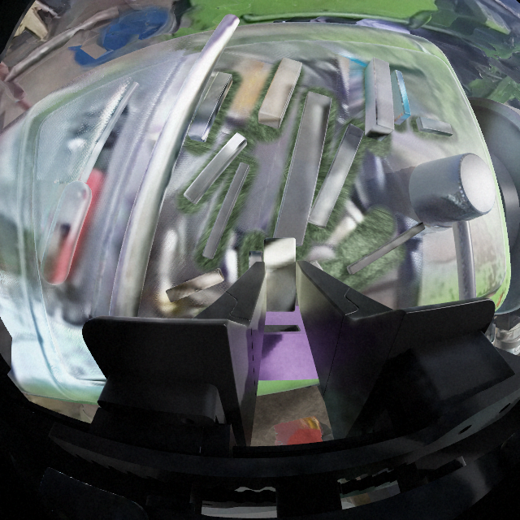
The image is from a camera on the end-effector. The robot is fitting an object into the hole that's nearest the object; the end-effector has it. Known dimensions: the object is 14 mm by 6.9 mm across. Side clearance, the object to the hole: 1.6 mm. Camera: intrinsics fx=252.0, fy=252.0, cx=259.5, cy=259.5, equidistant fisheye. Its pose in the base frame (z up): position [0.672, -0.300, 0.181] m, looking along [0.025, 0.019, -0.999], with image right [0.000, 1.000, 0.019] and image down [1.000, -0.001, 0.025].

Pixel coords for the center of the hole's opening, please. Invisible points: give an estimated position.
(279,328)
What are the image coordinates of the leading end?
(280,310)
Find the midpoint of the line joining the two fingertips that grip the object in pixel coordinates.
(277,272)
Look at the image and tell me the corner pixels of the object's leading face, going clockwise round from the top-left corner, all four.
(265,307), (295,308), (295,312), (264,312)
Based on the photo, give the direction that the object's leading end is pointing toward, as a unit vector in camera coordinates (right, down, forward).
[0.02, 0.99, 0.11]
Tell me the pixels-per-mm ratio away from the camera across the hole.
0.6
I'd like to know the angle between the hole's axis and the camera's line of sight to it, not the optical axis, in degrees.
73.1°
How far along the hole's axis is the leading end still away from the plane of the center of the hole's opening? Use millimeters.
9.2 mm
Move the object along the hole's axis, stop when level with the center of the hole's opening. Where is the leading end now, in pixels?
(279,329)
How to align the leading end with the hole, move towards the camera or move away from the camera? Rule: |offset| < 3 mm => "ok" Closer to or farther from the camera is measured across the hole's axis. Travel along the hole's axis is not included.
ok
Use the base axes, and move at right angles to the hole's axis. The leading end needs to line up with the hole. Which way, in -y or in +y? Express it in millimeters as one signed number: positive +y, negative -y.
0.3
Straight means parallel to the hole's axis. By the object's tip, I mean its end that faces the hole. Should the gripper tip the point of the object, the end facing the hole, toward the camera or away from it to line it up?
Toward the camera
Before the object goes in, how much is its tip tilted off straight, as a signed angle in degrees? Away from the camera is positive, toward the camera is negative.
+4.8°
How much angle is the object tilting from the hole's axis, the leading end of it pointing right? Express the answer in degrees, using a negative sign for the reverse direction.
1.2
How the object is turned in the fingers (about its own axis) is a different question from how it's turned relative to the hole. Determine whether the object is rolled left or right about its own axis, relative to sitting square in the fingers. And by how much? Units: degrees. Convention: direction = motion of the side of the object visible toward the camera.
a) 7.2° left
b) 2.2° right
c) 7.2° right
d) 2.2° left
a
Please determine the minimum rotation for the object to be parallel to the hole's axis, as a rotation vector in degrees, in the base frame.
[0, -5, -2]
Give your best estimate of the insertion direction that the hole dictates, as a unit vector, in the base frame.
[1.00, -0.01, 0.00]
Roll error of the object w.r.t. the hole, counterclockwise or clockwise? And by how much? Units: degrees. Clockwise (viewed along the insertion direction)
Clockwise, 8.0°
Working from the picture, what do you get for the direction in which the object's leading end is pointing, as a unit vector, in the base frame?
[1.00, 0.02, -0.08]
